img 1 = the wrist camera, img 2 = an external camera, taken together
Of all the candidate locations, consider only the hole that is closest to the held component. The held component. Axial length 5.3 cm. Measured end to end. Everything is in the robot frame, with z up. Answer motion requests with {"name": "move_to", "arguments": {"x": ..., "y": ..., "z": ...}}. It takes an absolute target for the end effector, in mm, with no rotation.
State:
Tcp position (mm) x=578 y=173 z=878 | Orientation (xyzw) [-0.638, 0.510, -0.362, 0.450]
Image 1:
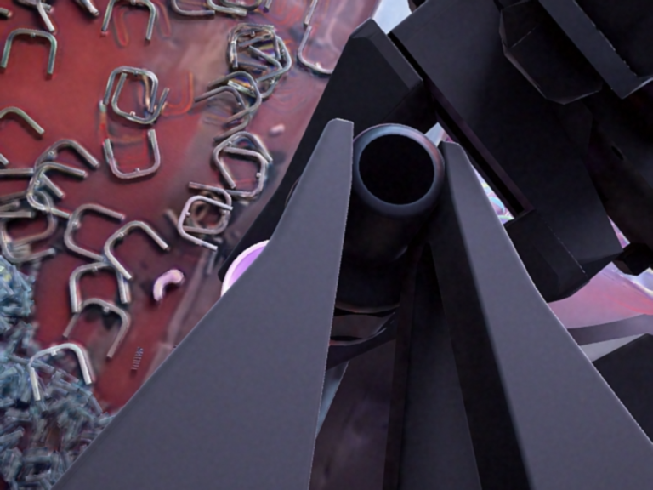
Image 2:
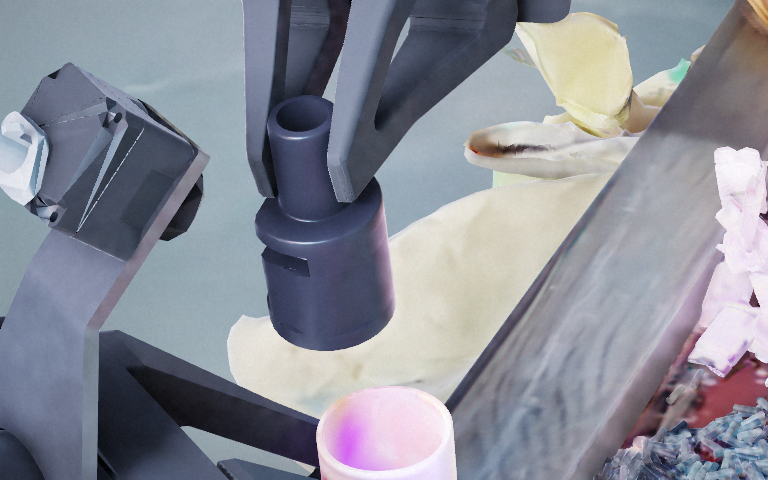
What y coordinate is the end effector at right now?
173 mm
